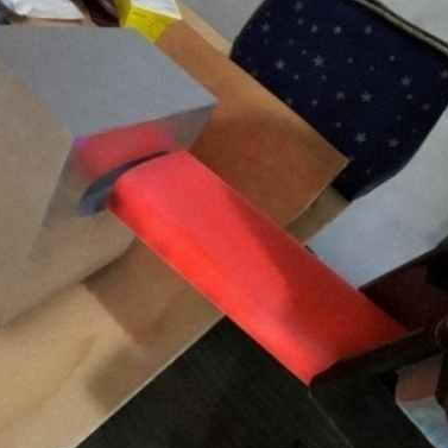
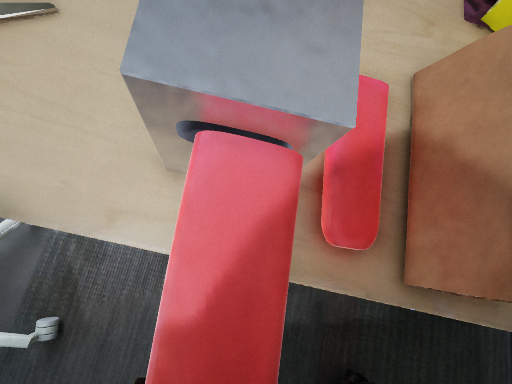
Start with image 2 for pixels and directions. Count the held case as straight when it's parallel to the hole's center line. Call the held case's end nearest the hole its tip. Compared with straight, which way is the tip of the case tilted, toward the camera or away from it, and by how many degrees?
Away from the camera, 7.2°
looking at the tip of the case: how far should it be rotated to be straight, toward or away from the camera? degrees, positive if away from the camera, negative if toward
-7.2°
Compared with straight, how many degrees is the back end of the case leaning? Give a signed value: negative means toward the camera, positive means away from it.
-7.2°
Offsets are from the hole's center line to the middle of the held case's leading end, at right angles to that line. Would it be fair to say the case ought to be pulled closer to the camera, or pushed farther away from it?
pushed
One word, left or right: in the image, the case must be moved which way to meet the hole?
left
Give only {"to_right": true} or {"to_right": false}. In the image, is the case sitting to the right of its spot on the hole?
{"to_right": true}
